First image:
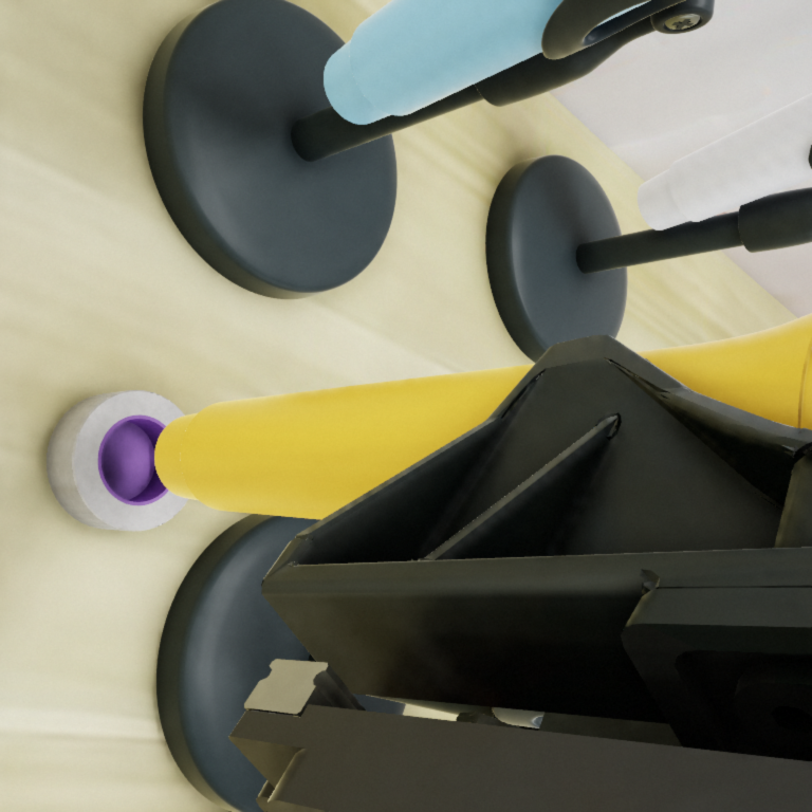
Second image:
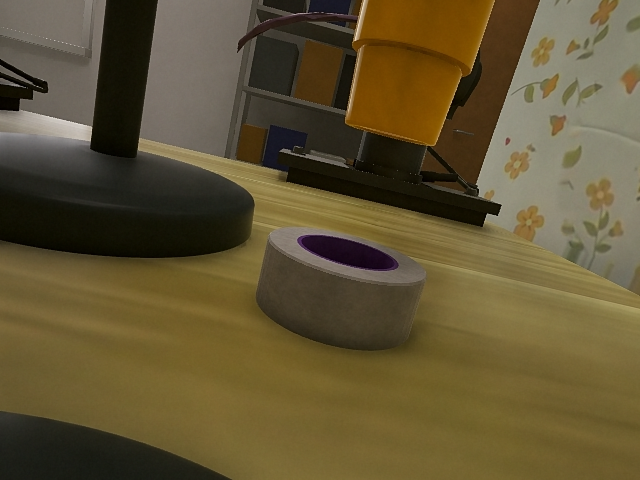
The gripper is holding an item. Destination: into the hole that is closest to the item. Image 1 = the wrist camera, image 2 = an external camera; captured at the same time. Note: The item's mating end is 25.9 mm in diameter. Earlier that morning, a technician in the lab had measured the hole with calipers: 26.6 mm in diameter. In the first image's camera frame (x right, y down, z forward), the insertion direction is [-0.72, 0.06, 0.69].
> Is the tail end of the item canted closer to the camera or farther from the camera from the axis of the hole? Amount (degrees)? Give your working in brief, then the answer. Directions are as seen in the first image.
Leading end at (190, 456)
50 mm back along its center line: (298, 454)
If it were straight, that would be at (300, 453)
The difference has a component of 2.7 px closer to the camera
At about 3.05 px/mm, that's 2.7 / 3.05 = 0.9 mm
Its tail end leans asin(0.9 / 50) = 1° that way, so its leading end points farther from the camera
Answer: 1° closer

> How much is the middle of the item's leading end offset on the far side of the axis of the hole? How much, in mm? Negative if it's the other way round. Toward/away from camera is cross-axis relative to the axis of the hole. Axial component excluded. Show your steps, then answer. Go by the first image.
The first image: leading end at (190, 456), hole at (140, 460)
The second image: leading end at (389, 135), hole at (347, 251)
Let g be the gap along the axis, d the offset away from the first image's camera, and s the offset downward in the first image
s ≈ -0.6 mm
In the first image it looks 14.2 mm out along the axis: 0.5 g + 0.87 d = 14.2
In the second image it looks 32.1 mm out along the axis: 0.97 g - 0.1 d + 0.22 s = 32.1
Solving: g = 33.0 mm, d = -2.6 mm
Answer: -2.6

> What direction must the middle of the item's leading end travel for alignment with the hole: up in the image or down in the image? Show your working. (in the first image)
Leading end at (190, 456), hole at (140, 460)
Gap along the axis ≈ 32.9 mm
Pushed straight in, it lands at (132, 458)
Its miss has a component of 2.0 px up in the image
Scale that way ≈ 3.15 px/mm
Offset = 2.0 / 3.15 = 0.6 mm
Answer: Down
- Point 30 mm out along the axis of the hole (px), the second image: (375, 143)
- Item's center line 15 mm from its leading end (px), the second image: (405, 76)
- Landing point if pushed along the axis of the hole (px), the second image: (357, 253)

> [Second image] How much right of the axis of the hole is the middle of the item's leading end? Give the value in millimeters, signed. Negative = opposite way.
2.7

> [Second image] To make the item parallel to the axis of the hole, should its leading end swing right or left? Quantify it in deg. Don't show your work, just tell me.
1° right
